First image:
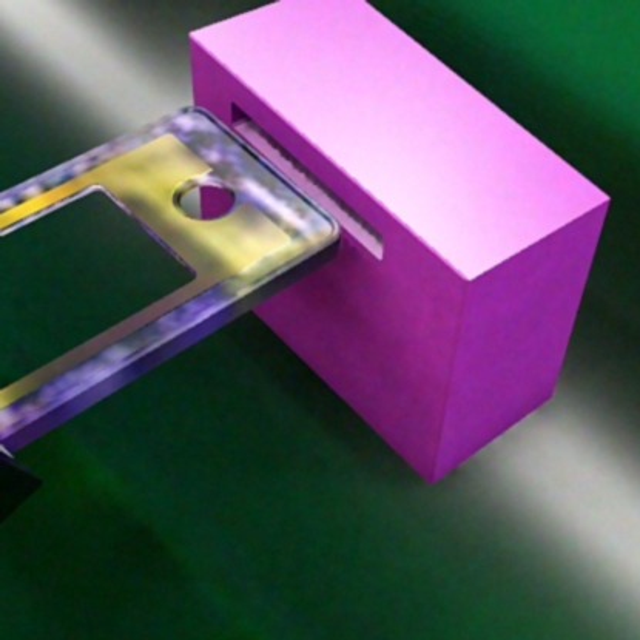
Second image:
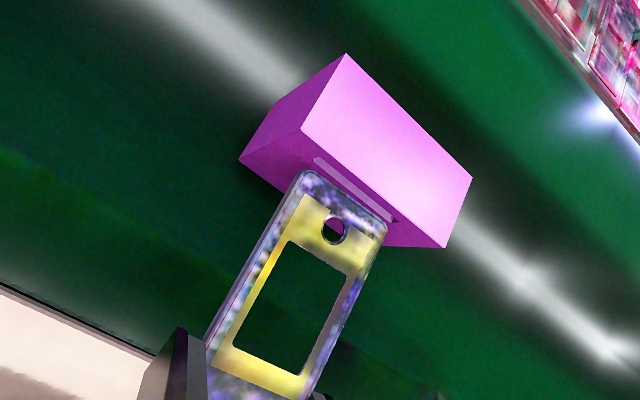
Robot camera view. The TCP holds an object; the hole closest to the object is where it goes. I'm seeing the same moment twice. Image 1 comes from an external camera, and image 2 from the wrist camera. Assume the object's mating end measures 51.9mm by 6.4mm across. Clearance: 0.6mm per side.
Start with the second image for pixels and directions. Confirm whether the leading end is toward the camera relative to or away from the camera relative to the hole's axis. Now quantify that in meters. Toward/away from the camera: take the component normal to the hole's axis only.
Toward, 0.0034 m
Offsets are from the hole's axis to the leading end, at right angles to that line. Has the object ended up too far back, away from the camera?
No
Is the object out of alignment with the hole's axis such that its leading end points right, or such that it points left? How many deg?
0°
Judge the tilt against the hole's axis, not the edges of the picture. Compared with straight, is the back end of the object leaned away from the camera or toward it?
Away from the camera
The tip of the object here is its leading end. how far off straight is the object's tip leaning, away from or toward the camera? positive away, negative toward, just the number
-4°
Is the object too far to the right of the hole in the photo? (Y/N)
N
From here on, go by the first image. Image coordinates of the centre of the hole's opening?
(304, 179)
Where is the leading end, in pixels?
(272, 172)
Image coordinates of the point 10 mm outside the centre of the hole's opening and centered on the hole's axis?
(267, 196)
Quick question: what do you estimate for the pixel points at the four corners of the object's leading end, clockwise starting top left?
(200, 101), (346, 225), (347, 246), (203, 123)
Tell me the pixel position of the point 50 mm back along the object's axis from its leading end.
(67, 283)
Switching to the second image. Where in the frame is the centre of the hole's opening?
(357, 192)
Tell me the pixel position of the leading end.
(348, 196)
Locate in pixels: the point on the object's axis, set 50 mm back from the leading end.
(296, 298)
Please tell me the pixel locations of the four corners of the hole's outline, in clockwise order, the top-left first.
(310, 159), (319, 156), (400, 222), (390, 222)
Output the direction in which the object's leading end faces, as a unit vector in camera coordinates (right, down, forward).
[0.45, -0.85, 0.28]
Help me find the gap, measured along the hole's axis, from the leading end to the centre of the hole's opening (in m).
0.0056 m
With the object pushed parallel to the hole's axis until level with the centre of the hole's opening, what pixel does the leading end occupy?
(353, 186)
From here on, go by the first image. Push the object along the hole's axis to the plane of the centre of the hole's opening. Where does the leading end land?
(293, 163)
